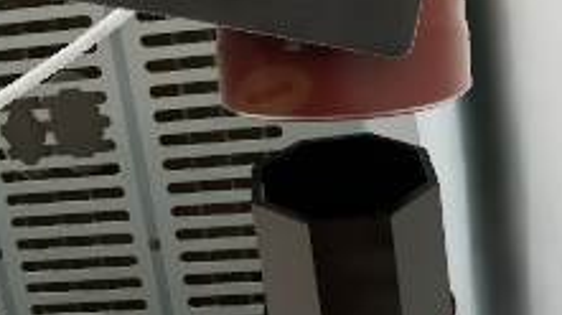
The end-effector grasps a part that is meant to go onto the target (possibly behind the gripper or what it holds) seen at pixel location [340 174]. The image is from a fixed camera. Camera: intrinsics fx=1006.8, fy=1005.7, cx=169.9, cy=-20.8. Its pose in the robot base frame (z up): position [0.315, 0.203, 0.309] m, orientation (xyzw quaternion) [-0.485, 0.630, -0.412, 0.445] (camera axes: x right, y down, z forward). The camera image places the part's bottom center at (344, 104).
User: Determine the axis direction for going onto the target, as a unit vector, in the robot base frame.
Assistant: [0.00, 0.00, -1.00]

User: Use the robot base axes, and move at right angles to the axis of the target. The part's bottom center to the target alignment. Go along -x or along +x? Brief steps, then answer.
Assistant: Move right ≈ -1.7 mm, along [-0.24, -0.97, 0.00]
Move to the far side ≈ 5.8 mm, along [0.97, -0.24, 0.00]
x: -1.7 × -0.24 + 5.8 × 0.97 = 6.0 mm
Answer: +x

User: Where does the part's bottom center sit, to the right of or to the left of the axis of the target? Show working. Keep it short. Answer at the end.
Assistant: Bottom at (344, 104), target at (340, 174)
Gap along the axis ≈ 13.0 mm
Pushed straight on, it lands at (355, 193)
Its miss has a component of 12.5 px right
Scale that way ≈ 7.45 px/mm
Offset = 12.5 / 7.45 = 1.7 mm
Answer: right

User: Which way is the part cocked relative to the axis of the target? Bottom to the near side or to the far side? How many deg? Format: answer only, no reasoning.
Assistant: 16° to the near side

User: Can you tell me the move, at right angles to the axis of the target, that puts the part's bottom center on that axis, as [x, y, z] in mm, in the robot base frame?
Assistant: [6.1, 0.2, 0.0]

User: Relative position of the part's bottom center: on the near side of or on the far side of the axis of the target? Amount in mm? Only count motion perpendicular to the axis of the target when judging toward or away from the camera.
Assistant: 5.8 mm to the near side
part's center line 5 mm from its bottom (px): (341, 65)
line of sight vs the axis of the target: 63°
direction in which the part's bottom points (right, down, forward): [0.09, 1.00, 0.00]
